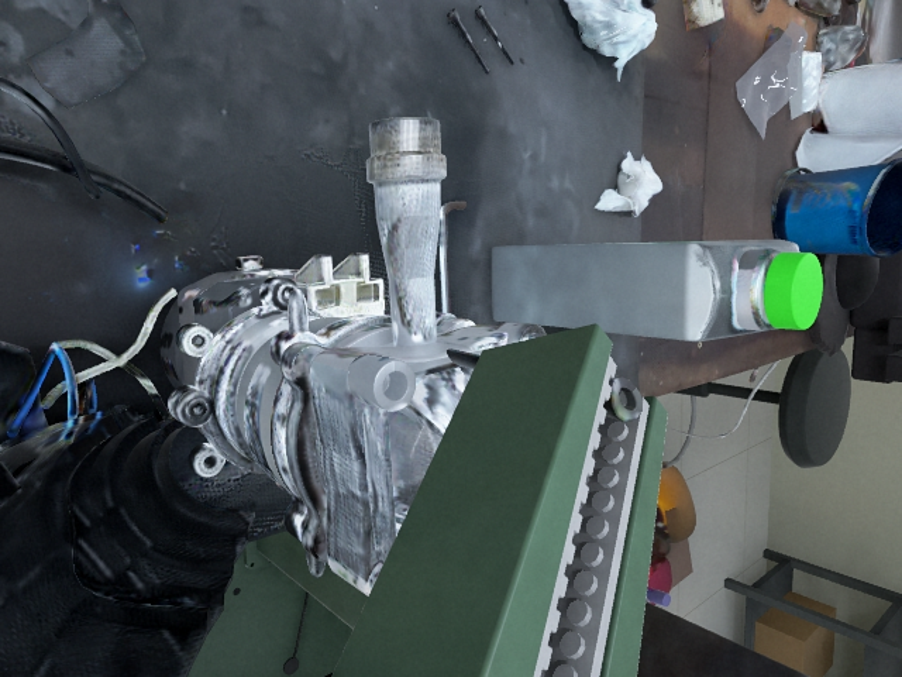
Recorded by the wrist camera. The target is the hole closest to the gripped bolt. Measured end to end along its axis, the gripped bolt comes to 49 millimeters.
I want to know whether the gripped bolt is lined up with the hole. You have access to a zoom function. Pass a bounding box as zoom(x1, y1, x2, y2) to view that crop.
zoom(360, 270, 510, 420)
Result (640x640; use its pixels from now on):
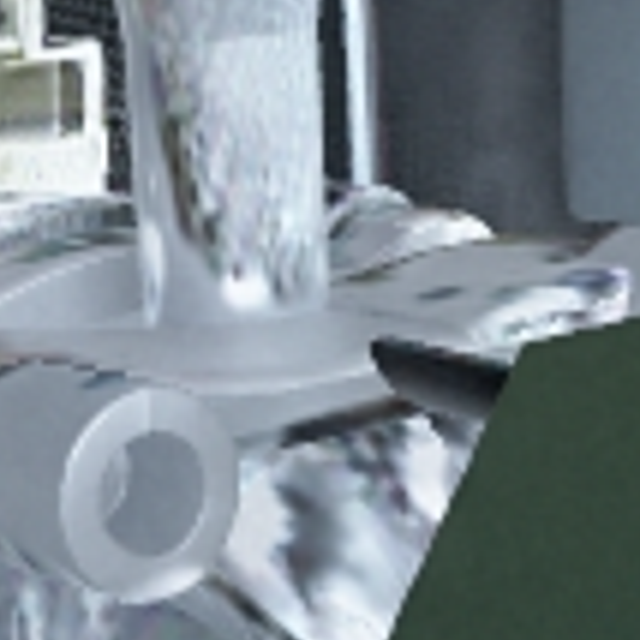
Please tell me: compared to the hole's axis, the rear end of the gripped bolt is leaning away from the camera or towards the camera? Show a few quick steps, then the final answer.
If it were straight, the gripped bolt would be seen about 41° from end-on
It's seen about 34° from end-on
Its rear end leans 41 - 34 = 7° towards the camera, so its leading end points away from the camera
Answer: Towards
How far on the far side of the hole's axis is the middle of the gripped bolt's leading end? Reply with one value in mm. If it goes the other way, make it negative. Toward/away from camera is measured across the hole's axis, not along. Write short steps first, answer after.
Leading end at [400, 372], hole at [155, 494]
Gap along the axis ≈ 8.6 mm
Pushed straight in, it lands at [297, 353]
Its miss has a component of 108.1 px away from the camera
Scale that way ≈ 14.84 px/mm
Offset = 108.1 / 14.84 = 7.3 mm
Answer: 7.3
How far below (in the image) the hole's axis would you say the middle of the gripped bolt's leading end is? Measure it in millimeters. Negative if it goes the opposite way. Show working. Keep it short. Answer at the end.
Leading end at [400, 372], hole at [155, 494]
Gap along the axis ≈ 8.6 mm
Pushed straight in, it lands at [297, 353]
Its miss has a component of 167.9 px up in the image
Scale that way ≈ 18.86 px/mm
Offset = 167.9 / 18.86 = 8.9 mm
Answer: -8.9
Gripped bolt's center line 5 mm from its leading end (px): [454, 385]
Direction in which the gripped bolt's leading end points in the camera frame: [-0.55, -0.11, 0.83]
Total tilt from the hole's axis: 7°
